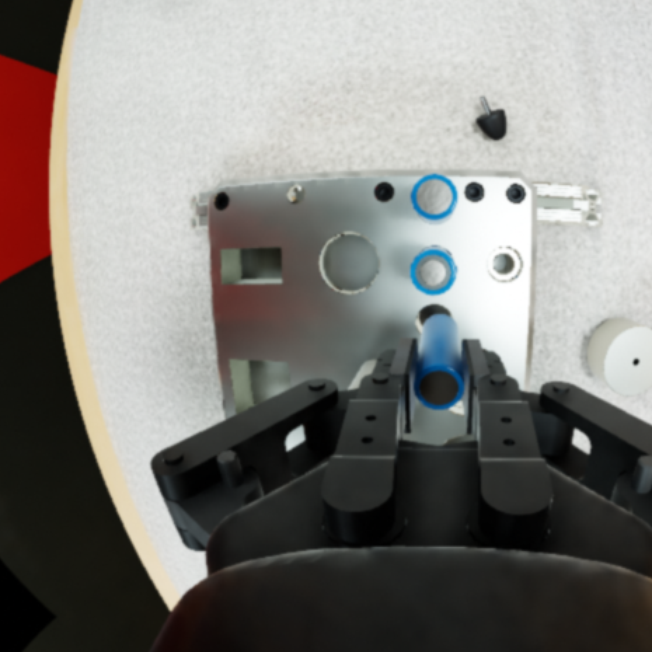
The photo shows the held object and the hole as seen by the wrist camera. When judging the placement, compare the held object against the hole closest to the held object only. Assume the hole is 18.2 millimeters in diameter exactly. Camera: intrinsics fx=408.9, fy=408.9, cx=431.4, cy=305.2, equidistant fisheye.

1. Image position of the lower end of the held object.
(440, 330)

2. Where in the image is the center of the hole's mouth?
(434, 322)

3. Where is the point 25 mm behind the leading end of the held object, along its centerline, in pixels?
(439, 349)

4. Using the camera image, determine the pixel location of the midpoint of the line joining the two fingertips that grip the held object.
(439, 368)

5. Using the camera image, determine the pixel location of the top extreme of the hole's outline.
(434, 304)

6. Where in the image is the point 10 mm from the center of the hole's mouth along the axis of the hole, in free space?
(434, 326)

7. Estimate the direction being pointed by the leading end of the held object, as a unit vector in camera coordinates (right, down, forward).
[0.03, -0.26, 0.96]

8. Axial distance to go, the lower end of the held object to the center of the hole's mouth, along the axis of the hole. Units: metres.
Can't tell exactly from nearly end-on: about 0.0000 to 0.0120 m. A side view would help.

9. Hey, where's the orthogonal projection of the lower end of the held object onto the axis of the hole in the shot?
(434, 325)

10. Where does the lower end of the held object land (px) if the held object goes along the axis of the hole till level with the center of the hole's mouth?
(440, 327)

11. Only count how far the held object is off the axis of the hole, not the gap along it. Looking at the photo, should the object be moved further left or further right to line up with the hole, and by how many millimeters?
Further left, 2.9 mm

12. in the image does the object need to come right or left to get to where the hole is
left

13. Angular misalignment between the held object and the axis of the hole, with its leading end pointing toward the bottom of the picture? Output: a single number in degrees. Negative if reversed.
-5.9

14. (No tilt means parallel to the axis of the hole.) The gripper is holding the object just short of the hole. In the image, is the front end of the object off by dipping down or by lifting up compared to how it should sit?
up

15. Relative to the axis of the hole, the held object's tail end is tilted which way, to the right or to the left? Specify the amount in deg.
left, 0.8 deg

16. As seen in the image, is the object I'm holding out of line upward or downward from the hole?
downward
